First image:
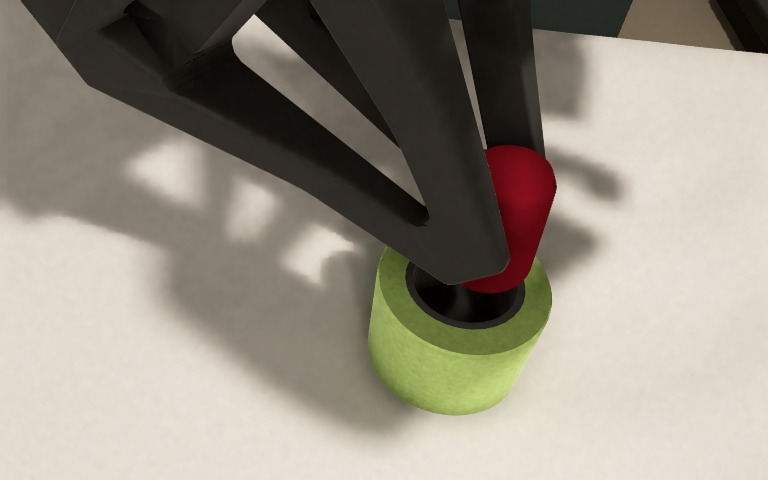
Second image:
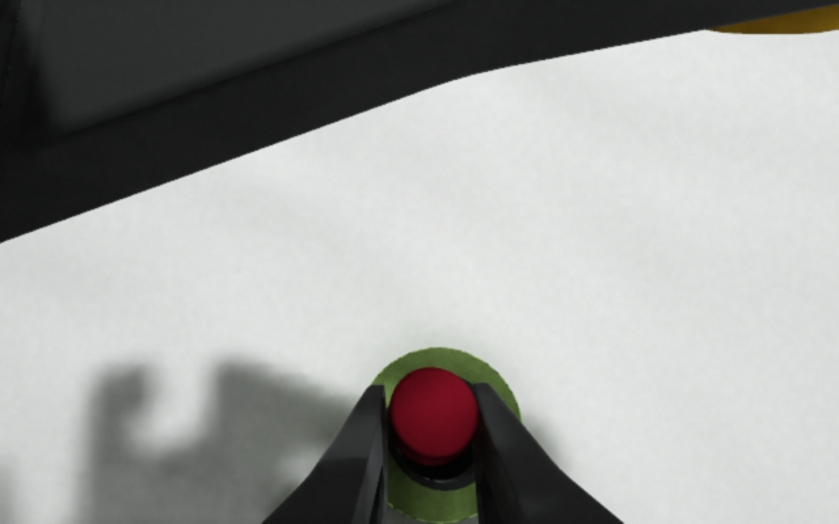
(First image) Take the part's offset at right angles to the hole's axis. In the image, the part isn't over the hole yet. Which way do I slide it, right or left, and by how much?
Left, 2.5 mm
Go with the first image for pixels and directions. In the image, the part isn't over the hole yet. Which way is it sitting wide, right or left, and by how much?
Right, 2.5 mm
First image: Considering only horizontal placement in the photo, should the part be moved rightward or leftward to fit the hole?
It should be moved leftward.
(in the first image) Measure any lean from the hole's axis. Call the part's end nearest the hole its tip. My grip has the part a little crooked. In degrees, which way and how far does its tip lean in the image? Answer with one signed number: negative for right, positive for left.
-2°
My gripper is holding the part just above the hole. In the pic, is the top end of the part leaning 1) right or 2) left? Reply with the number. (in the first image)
2
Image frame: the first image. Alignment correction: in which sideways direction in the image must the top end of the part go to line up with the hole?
Right
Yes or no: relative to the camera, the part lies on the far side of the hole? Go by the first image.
Yes
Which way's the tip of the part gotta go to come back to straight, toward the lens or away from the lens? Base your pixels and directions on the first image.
Toward
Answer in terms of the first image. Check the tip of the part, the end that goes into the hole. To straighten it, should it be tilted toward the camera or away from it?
Toward the camera
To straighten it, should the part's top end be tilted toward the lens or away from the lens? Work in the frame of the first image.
Away from the lens, 2 degrees.
